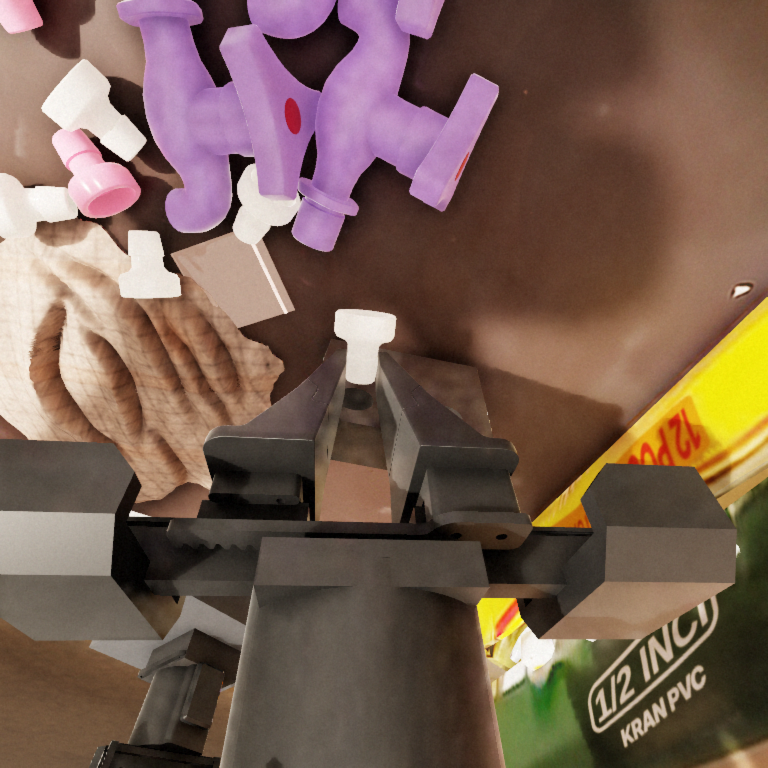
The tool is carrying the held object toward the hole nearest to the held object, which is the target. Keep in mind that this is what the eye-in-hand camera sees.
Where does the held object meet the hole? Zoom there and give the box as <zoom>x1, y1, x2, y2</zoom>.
<zoom>290, 290, 430, 430</zoom>
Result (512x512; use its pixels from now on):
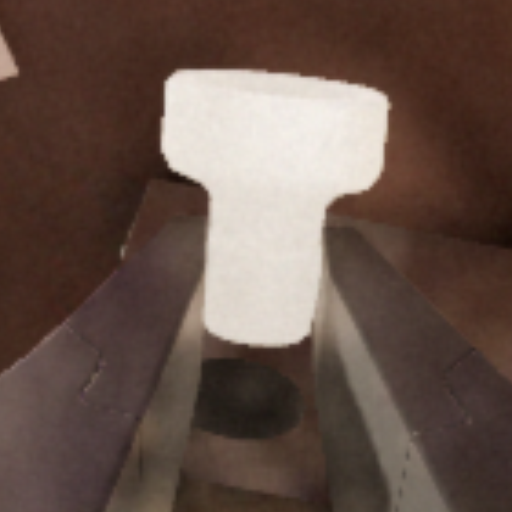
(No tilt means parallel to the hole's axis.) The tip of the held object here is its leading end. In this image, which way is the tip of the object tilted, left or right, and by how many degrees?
Right, 5 degrees
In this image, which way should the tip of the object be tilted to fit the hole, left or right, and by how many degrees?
Left, 5 degrees
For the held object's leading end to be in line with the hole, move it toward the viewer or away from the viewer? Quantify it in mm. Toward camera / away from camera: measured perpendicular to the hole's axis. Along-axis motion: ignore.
toward, 0.1 mm
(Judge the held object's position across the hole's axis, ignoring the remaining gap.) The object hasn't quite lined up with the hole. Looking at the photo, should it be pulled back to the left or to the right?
It should be pulled back to the left.
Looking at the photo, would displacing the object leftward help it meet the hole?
Yes
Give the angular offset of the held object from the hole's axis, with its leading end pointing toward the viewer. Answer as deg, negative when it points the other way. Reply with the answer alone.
17
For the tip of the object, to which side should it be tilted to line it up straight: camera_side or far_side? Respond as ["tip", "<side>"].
["tip", "far_side"]
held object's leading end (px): [256, 331]
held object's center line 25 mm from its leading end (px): [276, 115]
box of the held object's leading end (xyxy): [203, 317, 309, 347]
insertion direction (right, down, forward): [-0.18, 0.83, 0.53]
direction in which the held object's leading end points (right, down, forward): [-0.10, 0.96, 0.27]
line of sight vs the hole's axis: 55 degrees
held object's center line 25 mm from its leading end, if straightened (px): [292, 136]
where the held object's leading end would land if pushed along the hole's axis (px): [244, 398]
